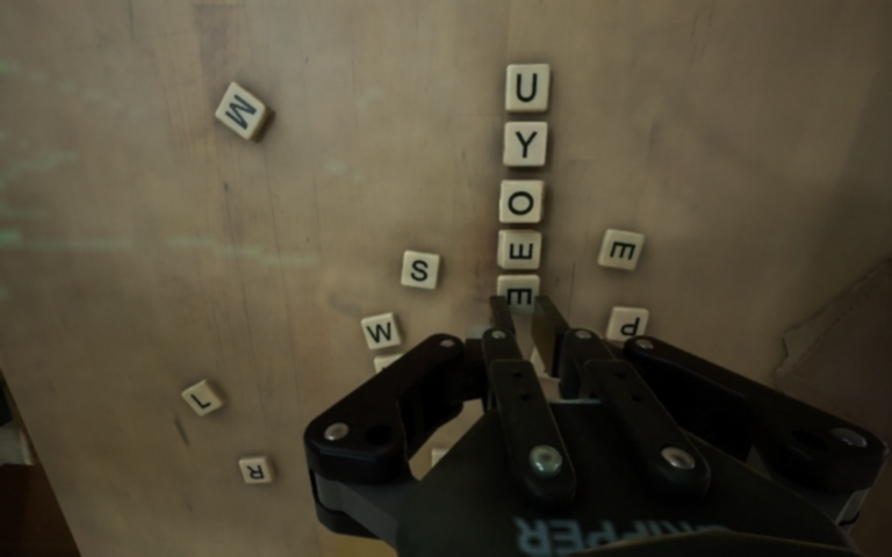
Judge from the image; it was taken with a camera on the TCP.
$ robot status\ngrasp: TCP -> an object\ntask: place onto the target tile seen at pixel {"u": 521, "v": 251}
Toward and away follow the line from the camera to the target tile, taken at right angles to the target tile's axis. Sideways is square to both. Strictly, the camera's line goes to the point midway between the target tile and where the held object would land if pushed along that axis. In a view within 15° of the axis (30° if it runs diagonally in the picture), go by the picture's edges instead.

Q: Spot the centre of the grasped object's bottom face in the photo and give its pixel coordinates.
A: [517, 293]

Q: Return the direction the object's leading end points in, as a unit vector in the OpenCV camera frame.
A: [0.00, -0.29, 0.96]

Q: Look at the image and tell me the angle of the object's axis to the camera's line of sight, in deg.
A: 22 degrees

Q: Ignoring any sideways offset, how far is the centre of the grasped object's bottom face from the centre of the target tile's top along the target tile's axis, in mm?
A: 14.2 mm

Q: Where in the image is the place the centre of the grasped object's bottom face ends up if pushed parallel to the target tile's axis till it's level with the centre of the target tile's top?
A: [512, 284]

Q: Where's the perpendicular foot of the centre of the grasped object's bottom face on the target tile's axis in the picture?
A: [527, 258]

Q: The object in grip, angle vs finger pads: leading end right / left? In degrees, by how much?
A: Hard to tell from this view: probably between 18 degrees left and 12 degrees right. I'd look again from closer, or from another side.

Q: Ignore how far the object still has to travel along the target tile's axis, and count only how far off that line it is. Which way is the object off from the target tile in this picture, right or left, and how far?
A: Left, 12.0 mm

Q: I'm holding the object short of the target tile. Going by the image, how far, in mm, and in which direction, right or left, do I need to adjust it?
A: 12.0 mm, right

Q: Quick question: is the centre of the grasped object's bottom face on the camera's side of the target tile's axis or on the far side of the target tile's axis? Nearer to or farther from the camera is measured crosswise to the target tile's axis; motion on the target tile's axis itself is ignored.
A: far side

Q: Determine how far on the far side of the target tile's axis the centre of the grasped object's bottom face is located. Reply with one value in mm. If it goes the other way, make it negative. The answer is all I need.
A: +12.8
